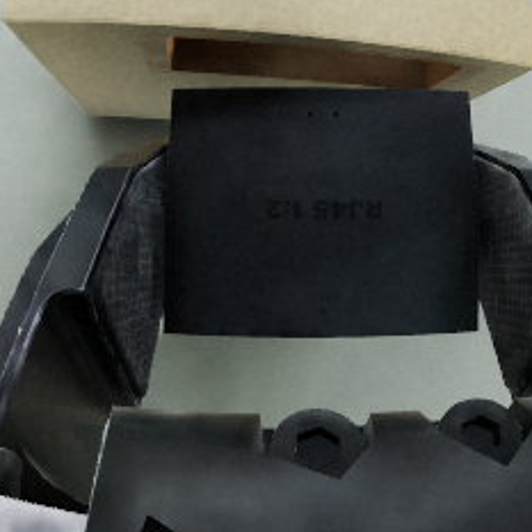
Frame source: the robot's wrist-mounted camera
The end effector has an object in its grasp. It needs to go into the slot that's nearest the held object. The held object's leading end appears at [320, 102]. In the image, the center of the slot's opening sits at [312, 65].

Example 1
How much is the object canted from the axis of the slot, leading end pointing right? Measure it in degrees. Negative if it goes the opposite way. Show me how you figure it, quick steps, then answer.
Leading end at [320, 102]
30 mm back along its center line: [321, 255]
If it were straight, that would be at [316, 255]
The difference has a component of 4.5 px right
At about 5.26 px/mm, that's 4.5 / 5.26 = 0.9 mm
Its tail end leans asin(0.9 / 30) = 2° that way, so its leading end points left
=> -2
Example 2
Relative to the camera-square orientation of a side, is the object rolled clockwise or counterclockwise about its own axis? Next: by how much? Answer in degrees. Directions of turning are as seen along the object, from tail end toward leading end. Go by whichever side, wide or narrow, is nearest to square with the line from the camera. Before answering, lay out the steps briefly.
Across its leading end, its midline runs from [181, 103] to [455, 105]
Square to the camera, that would run from [183, 105] to [457, 103]
So it's rolled about 3° clockwise
=> Clockwise, 3°
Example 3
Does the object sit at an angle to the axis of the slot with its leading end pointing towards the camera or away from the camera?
Away
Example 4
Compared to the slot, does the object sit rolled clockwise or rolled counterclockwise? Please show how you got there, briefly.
Across its leading end, its midline runs from [181, 103] to [455, 105]
Matched to the slot, that would run from [178, 95] to [447, 112]
So it's rolled about 10° counterclockwise
=> Counterclockwise
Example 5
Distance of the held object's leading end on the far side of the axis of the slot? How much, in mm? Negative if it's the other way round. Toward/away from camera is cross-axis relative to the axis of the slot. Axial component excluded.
+2.6
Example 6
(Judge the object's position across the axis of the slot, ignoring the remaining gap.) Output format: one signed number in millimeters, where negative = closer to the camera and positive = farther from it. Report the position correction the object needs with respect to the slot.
-2.6
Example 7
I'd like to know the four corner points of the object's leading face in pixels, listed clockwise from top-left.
[170, 87], [470, 90], [443, 118], [190, 116]
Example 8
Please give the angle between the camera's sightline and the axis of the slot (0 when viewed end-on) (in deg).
71°
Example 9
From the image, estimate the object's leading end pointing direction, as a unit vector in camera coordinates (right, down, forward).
[0.01, -0.98, 0.19]
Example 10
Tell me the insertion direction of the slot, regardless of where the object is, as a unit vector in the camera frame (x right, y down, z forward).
[0.03, -0.99, 0.13]
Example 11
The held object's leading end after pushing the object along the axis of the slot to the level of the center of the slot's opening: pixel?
[321, 70]
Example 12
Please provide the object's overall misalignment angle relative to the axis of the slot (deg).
3°
